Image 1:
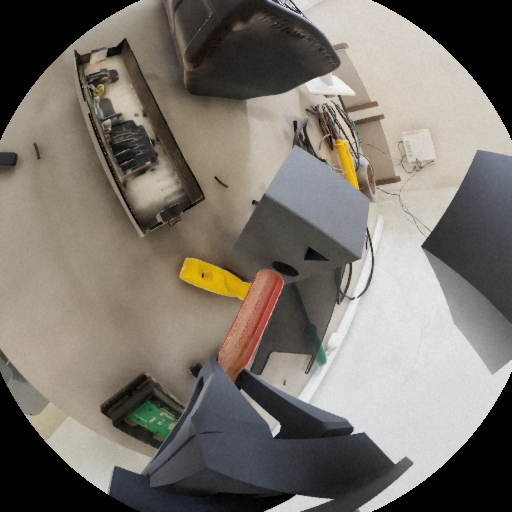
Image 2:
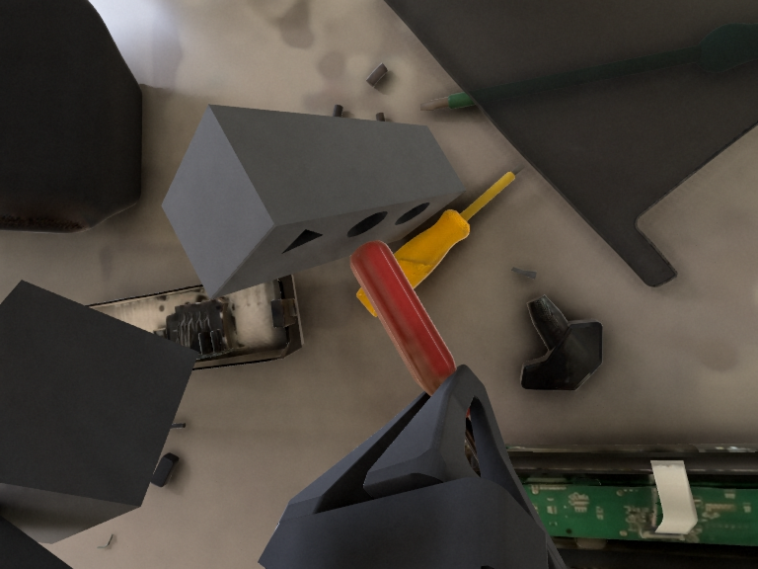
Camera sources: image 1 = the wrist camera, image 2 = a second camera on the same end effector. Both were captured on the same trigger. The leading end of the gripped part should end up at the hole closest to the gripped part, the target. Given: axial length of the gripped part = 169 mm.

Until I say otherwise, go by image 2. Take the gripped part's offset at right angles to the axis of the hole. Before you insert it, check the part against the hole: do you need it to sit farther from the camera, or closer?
Closer
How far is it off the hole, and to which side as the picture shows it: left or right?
6 mm to the left
